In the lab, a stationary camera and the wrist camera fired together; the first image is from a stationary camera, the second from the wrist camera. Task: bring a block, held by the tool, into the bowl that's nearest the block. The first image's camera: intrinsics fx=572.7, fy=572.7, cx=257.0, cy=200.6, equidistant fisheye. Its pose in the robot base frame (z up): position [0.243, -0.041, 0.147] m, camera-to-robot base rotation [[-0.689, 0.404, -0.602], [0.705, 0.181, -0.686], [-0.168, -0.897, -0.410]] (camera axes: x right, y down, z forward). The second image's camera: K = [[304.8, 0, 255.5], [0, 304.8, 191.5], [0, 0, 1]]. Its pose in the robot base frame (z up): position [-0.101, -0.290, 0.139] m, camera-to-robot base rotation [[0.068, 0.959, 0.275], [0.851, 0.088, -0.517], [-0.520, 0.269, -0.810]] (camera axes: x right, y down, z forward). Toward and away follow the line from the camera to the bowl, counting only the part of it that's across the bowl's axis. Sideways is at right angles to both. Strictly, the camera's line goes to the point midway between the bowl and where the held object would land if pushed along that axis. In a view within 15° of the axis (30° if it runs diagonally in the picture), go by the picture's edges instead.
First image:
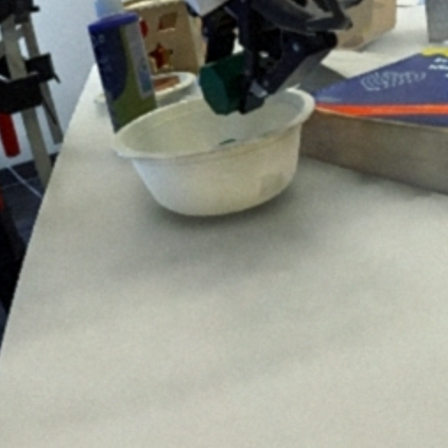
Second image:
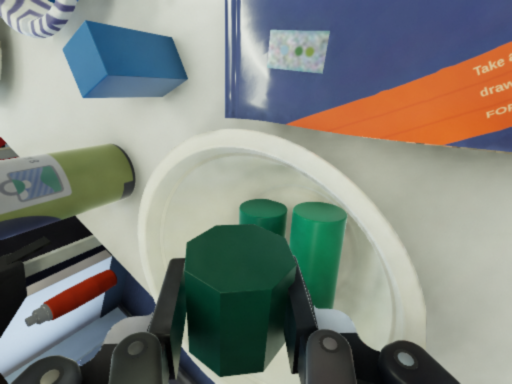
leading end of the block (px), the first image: (242, 105)
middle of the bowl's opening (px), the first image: (211, 117)
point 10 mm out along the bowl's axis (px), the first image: (208, 105)
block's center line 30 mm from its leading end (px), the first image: (231, 67)
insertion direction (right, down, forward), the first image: [0.17, 0.90, 0.41]
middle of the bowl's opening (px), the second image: (244, 291)
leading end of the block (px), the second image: (265, 269)
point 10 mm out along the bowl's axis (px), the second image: (232, 302)
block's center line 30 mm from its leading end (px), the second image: (218, 312)
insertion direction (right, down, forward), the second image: [0.52, -0.27, 0.81]
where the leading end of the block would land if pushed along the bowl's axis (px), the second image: (271, 264)
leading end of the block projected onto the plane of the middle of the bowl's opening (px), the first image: (243, 111)
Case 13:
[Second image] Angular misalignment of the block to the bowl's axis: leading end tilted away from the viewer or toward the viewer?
toward
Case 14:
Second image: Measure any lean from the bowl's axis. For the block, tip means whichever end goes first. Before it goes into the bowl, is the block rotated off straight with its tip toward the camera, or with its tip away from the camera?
It's rotated with its tip toward the camera.
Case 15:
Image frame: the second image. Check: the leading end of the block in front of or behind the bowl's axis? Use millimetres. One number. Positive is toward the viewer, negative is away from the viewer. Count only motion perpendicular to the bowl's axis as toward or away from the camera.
25
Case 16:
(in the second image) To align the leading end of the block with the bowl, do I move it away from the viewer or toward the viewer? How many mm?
away, 25 mm
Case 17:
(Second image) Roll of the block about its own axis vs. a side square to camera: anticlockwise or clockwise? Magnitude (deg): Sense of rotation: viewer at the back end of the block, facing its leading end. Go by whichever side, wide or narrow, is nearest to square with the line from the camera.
anticlockwise, 32 deg
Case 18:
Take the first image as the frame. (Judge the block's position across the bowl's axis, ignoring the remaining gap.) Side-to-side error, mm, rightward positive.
25 mm
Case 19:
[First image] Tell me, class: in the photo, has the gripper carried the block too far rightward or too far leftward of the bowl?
It has carried it too far rightward.
